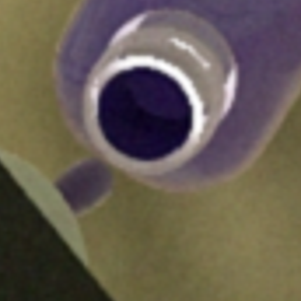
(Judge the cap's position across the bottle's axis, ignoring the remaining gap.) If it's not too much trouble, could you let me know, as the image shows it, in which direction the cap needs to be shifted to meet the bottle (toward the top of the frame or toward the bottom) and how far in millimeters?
Toward the top of the frame, 1.2 mm
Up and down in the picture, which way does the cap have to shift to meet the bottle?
Up
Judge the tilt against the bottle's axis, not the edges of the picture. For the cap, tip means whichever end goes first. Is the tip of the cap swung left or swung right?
It's swung right.
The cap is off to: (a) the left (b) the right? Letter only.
a
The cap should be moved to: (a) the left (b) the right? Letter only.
b
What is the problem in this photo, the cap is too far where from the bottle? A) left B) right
A
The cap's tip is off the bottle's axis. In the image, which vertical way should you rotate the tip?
Up
